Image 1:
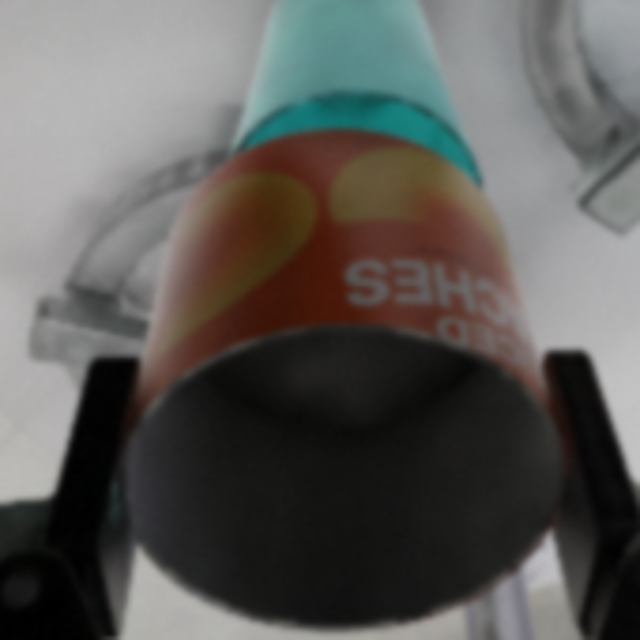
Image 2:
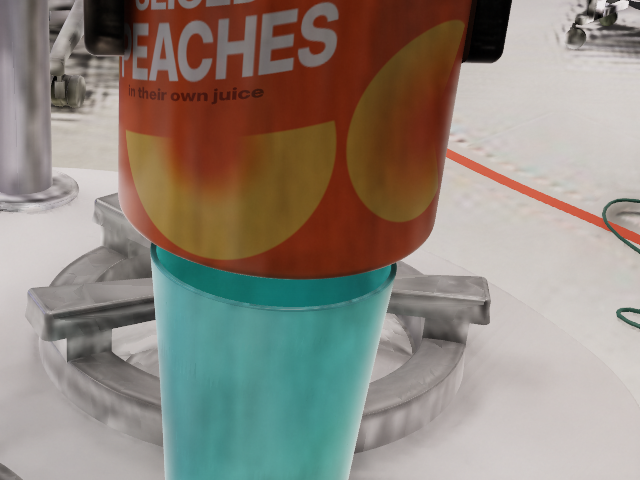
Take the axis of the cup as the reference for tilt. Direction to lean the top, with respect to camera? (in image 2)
Away from the camera.

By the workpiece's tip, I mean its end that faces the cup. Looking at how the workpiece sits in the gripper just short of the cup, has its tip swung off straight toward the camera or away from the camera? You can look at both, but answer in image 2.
Its tip has swung 3.9° away from the camera.

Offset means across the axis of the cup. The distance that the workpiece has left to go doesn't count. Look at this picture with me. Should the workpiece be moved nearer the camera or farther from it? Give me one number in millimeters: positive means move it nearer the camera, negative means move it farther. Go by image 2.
+13.3 mm

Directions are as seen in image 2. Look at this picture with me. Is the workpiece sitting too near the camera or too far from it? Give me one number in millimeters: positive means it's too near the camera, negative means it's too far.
-13.3 mm
